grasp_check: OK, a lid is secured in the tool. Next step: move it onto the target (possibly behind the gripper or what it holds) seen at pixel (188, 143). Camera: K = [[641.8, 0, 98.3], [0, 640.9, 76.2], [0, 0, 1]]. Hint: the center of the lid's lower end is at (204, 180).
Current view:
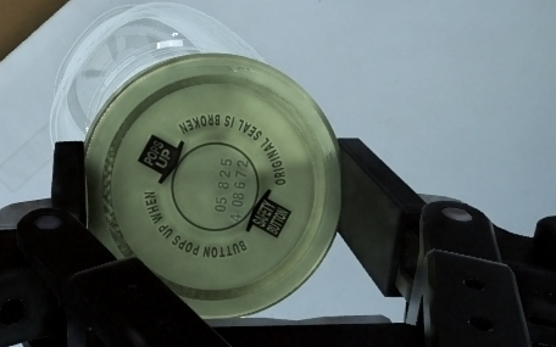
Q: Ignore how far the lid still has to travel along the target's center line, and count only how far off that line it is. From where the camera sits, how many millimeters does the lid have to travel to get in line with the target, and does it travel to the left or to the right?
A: 2 mm, to the right
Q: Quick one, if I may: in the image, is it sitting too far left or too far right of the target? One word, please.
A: left
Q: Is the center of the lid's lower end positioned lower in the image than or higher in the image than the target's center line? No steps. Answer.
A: Lower
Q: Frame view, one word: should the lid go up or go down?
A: up
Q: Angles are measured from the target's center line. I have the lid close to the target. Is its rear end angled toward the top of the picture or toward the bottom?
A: Top
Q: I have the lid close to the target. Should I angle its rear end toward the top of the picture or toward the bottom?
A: Bottom
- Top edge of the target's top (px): (189, 49)
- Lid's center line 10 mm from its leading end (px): (213, 187)
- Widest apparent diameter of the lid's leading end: 254 px
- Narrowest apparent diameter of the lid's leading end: 249 px
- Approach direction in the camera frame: [-0.04, -0.10, 0.99]
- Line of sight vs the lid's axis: 15°
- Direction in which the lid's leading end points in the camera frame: [-0.05, 0.00, 1.00]
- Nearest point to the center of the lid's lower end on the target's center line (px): (213, 169)
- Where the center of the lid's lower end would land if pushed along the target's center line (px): (181, 152)
